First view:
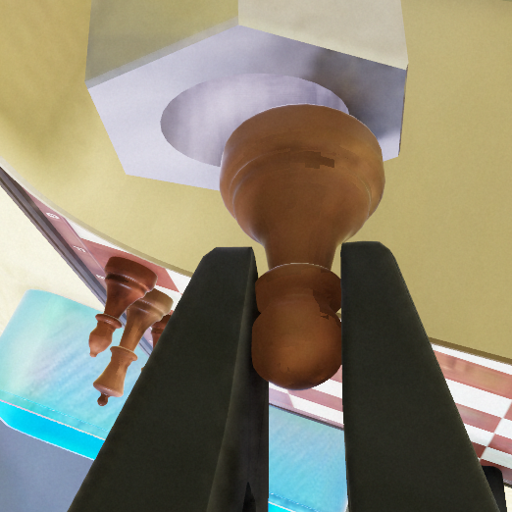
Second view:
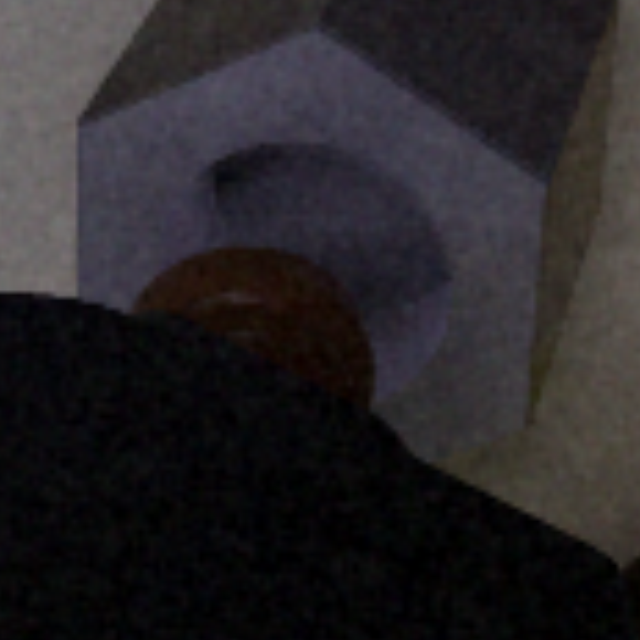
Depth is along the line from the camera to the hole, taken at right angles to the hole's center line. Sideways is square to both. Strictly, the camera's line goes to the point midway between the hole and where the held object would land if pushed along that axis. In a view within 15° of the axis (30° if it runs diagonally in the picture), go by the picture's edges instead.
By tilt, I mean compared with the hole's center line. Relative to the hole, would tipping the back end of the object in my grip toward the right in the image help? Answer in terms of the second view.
No
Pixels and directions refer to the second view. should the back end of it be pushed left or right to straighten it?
left
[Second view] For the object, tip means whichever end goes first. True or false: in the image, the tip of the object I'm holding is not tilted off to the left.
False
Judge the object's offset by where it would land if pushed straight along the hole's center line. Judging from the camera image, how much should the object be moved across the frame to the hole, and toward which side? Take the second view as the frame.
1.2 mm toward the right
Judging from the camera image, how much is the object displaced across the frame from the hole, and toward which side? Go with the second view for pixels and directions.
1.2 mm toward the left
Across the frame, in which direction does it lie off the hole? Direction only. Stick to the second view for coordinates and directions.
left
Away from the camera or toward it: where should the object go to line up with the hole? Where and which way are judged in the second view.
Toward it
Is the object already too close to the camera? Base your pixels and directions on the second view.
No
